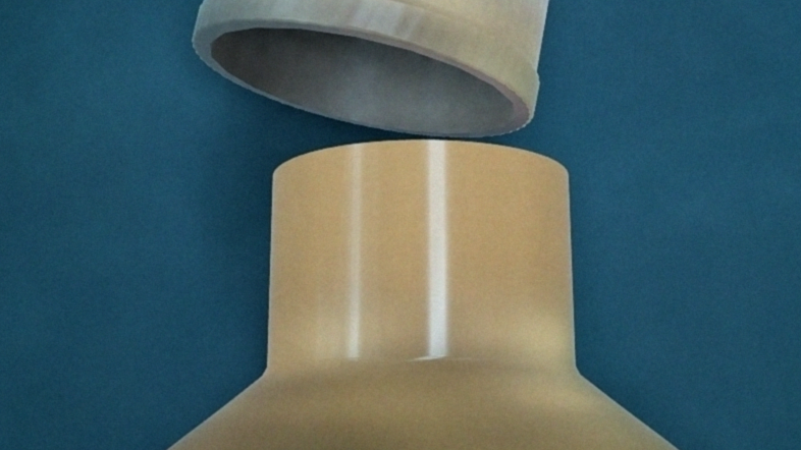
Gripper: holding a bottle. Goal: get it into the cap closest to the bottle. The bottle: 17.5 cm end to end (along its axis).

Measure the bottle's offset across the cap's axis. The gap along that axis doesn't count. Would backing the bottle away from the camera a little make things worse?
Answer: No
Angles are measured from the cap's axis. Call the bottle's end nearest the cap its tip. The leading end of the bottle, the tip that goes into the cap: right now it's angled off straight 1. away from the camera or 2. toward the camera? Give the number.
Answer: 1
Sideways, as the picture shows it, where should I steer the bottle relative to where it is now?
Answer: Further left
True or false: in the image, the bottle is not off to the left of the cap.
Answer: True
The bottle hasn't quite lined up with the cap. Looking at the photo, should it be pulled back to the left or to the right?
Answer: It should be pulled back to the left.
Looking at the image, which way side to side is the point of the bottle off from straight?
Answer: Left
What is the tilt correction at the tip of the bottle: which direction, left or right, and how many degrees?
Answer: Right, 11.3°
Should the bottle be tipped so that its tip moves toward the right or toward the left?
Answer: Its tip should move toward the right.
